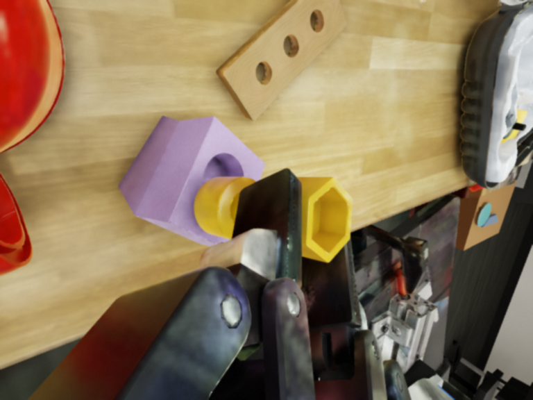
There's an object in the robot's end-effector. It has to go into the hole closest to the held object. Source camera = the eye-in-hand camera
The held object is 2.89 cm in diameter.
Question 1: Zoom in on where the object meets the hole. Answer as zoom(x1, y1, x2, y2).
zoom(130, 40, 430, 340)
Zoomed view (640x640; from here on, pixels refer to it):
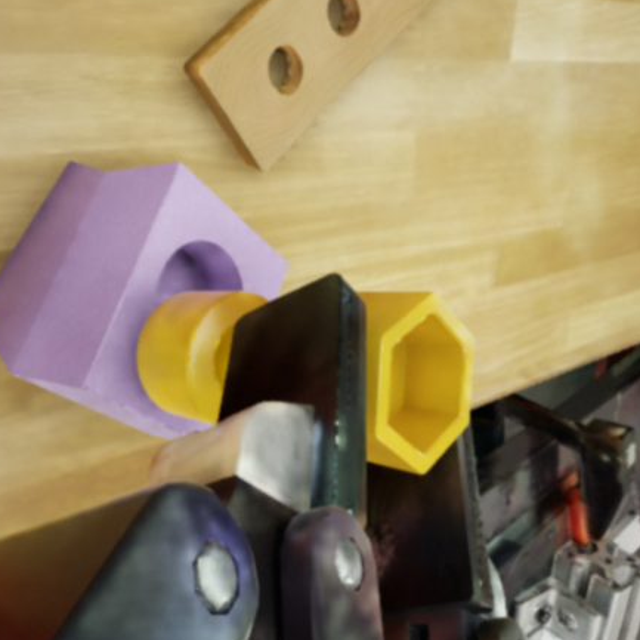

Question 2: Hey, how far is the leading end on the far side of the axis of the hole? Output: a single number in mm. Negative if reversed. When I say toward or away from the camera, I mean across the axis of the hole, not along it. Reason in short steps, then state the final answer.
Leading end at (191, 353), hole at (202, 302)
Gap along the axis ≈ 6.4 mm
Pushed straight in, it lands at (172, 351)
Its miss has a component of 25.5 px toward the camera
Scale that way ≈ 3.05 px/mm
Offset = 25.5 / 3.05 = 8.4 mm
Final answer: -8.4

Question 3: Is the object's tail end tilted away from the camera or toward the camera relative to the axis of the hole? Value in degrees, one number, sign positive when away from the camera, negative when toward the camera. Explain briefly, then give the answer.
If it were straight, the object would be seen about 43° from end-on
It's seen about 34° from end-on
Its tail end leans 43 - 34 = 9° toward the camera, so its leading end points away from the camera
Final answer: -9

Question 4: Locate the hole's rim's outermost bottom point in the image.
(197, 364)

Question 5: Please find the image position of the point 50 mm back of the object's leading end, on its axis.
(352, 375)

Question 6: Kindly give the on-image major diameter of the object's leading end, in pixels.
125 px

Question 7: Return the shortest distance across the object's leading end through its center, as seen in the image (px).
103 px

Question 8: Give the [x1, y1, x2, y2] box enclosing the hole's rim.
[154, 240, 243, 363]

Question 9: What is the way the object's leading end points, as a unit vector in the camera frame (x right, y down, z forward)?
[-0.68, -0.06, 0.73]

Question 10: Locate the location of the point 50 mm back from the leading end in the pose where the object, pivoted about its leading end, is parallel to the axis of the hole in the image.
(378, 378)

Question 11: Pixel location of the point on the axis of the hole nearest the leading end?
(221, 303)
